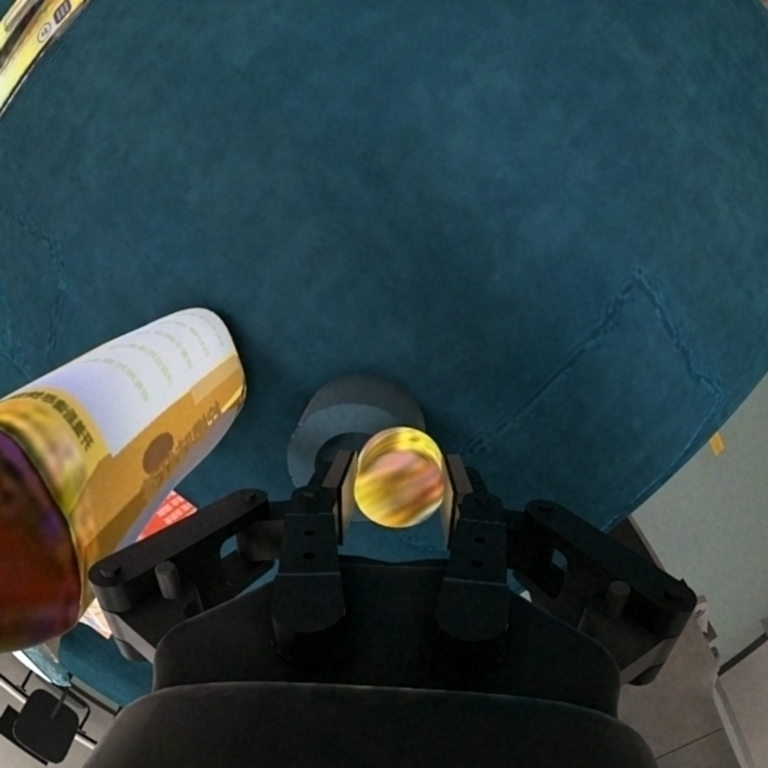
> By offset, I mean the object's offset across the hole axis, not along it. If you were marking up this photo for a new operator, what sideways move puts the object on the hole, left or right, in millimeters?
Left, 18.8 mm

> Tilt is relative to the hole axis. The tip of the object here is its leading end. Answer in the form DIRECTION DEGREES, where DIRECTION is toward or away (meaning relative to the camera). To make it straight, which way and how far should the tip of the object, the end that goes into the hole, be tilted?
toward 5

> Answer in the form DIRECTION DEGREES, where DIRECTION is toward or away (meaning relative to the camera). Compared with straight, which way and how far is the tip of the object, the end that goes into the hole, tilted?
away 5

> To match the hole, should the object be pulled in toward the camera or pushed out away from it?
Pushed out

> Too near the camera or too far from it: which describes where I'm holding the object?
Too near the camera.

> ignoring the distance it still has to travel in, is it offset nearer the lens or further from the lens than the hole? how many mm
nearer the lens, 14.2 mm
